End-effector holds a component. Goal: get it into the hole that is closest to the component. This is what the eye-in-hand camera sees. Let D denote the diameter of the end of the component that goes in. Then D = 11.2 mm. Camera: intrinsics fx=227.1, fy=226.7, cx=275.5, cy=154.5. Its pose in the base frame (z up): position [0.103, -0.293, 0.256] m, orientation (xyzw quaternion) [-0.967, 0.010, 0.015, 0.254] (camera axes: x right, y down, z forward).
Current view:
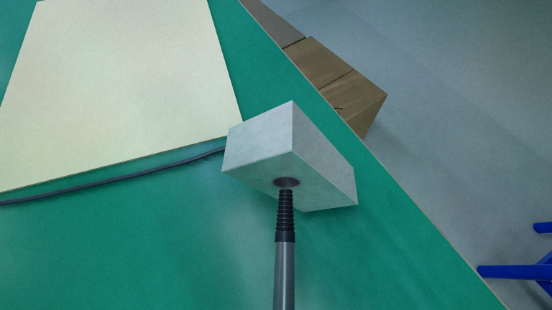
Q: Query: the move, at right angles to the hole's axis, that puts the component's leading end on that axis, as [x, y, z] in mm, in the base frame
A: [0.0, 0.0, -6.8]
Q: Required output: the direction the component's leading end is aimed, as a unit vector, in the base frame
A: [0.05, 1.00, 0.07]
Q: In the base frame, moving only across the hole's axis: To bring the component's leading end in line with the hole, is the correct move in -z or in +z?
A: -z
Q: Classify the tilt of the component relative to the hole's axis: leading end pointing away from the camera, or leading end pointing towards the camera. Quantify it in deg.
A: towards, 4.0°
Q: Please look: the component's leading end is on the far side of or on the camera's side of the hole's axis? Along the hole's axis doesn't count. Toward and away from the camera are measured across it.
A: camera's side
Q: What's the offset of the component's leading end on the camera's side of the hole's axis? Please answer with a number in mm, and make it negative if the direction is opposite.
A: 6.8
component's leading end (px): (285, 189)
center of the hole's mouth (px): (286, 182)
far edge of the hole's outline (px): (286, 187)
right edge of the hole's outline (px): (299, 182)
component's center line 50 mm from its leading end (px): (284, 280)
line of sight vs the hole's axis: 67.5°
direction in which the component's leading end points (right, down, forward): [0.04, -0.90, 0.43]
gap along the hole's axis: 7.7 mm
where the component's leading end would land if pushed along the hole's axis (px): (286, 178)
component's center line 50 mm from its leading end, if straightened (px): (284, 281)
